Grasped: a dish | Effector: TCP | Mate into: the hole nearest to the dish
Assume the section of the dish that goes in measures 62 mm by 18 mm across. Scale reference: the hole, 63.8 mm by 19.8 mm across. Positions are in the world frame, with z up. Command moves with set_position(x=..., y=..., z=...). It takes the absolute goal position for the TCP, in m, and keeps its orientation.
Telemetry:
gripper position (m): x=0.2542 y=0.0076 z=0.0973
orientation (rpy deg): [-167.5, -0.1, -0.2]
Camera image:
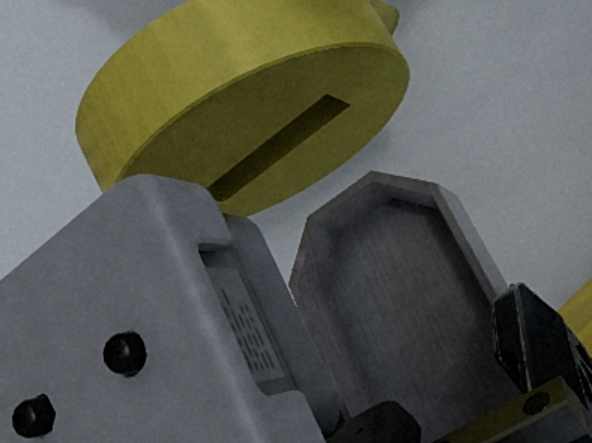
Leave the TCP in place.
set_position(x=0.2542, y=0.0076, z=0.0973)
